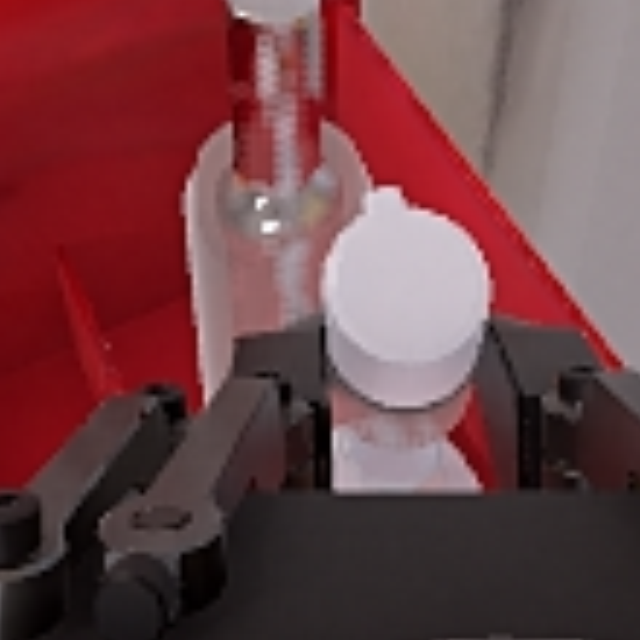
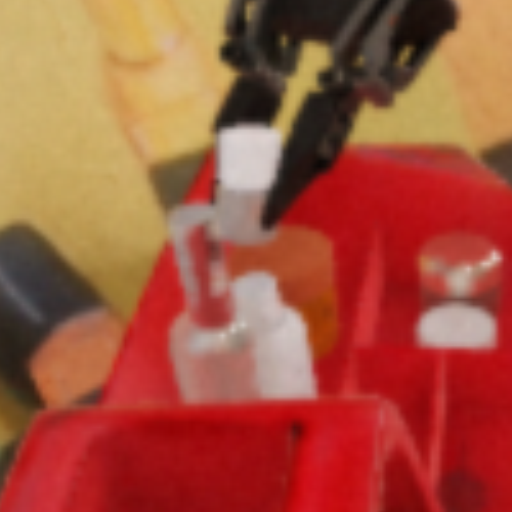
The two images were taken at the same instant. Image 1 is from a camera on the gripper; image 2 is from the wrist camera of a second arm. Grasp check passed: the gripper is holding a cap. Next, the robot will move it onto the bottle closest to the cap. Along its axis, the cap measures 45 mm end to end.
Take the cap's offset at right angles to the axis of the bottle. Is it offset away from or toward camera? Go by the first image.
Toward

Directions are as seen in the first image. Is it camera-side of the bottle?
Yes.

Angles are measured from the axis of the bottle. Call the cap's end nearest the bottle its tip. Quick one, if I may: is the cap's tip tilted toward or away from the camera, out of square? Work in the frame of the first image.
Away

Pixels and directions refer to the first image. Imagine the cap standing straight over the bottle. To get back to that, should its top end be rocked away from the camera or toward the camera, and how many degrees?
Away from the camera, 15 degrees.
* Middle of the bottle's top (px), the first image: (391, 439)
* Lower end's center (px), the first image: (397, 374)
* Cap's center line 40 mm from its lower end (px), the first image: (405, 293)
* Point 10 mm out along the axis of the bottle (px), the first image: (393, 409)
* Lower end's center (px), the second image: (246, 235)
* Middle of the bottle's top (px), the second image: (252, 286)
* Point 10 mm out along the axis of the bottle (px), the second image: (248, 267)
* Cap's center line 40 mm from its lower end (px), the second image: (250, 144)
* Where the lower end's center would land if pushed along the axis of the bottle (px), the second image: (255, 283)
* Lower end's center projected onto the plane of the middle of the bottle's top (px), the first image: (392, 451)

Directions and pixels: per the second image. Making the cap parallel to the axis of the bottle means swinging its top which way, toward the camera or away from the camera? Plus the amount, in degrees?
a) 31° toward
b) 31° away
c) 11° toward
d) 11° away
c

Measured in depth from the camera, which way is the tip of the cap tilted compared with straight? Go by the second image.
Toward the camera
